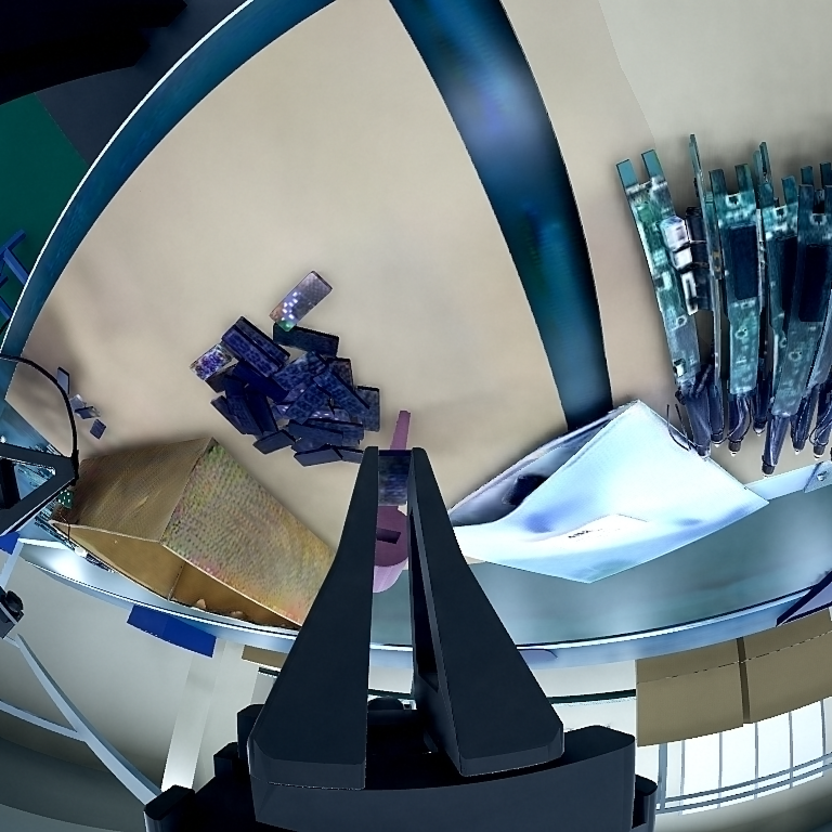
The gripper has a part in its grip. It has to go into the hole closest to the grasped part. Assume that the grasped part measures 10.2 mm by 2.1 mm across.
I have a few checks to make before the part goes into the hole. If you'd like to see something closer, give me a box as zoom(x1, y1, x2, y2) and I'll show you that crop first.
zoom(320, 430, 480, 590)
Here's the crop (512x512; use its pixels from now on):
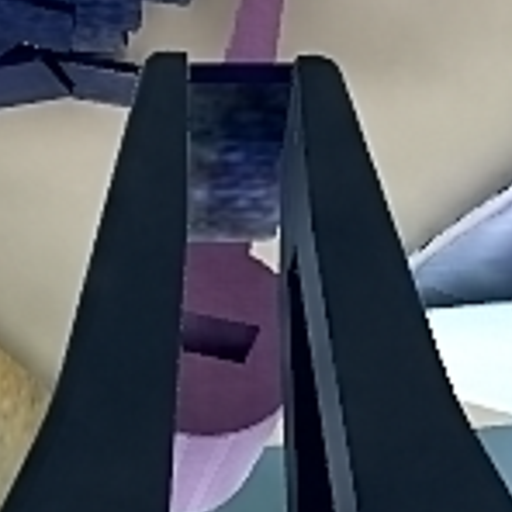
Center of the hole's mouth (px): x=201, y=334
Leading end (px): x=225, y=232
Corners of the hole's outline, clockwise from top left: x=149, y=303, x=260, y=326, x=254, y=365, x=141, y=342
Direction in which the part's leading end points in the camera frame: [-0.10, 0.65, 0.75]
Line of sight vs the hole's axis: 25 degrees
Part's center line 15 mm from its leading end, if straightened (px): x=250, y=157
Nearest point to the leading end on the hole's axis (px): x=232, y=247
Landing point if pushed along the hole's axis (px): x=195, y=321

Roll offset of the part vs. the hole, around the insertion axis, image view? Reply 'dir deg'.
ccw 12

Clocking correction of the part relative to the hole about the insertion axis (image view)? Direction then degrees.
CW 12 deg

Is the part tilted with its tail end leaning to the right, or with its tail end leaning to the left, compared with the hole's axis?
Left

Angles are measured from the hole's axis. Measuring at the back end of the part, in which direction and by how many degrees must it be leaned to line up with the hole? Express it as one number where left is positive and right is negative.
-6°

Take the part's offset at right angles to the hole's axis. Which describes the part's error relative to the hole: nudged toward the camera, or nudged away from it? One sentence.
It's nudged away from the camera.

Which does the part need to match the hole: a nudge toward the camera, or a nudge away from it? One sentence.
It needs a nudge toward the camera.
